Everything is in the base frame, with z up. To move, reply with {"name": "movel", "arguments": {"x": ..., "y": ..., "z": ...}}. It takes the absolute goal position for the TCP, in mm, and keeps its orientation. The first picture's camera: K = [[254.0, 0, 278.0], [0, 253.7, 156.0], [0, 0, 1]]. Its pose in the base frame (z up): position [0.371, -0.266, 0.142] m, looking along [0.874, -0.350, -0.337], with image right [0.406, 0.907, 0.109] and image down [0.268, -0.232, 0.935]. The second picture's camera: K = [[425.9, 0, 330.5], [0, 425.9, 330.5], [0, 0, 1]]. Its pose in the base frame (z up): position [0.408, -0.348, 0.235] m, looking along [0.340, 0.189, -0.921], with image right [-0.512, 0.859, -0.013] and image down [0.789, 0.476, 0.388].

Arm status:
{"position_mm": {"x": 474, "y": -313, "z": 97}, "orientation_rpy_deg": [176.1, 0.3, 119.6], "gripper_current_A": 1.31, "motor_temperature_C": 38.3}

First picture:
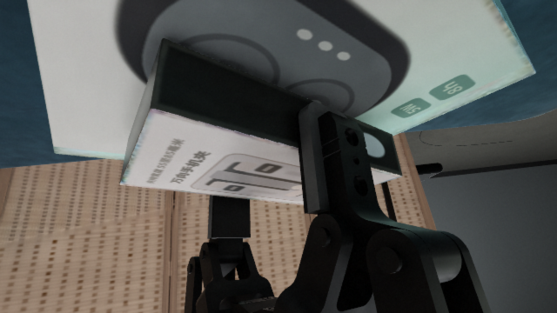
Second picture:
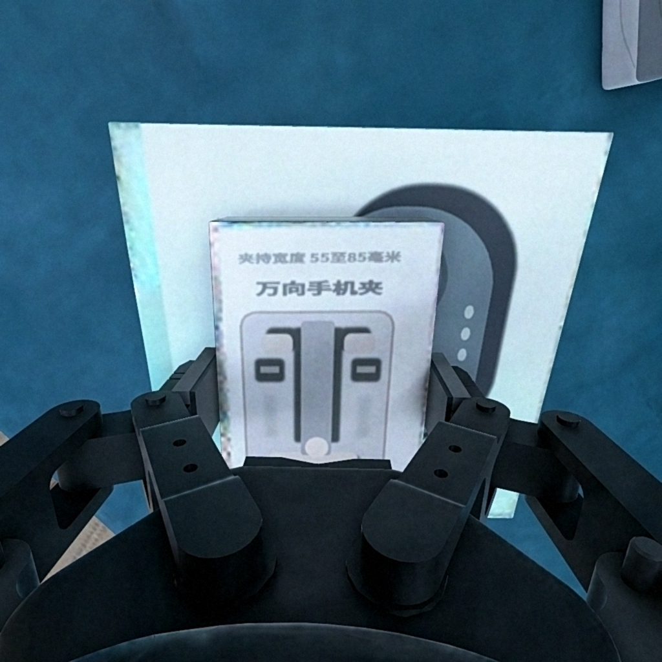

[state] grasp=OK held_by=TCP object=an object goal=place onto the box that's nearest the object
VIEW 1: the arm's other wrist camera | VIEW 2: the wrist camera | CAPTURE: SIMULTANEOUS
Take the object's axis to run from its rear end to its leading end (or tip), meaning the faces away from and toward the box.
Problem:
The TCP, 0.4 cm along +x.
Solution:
{"name": "movel", "arguments": {"x": 478, "y": -313, "z": 97}}
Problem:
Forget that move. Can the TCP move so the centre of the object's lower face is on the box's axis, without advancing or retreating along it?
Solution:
{"name": "movel", "arguments": {"x": 468, "y": -305, "z": 97}}
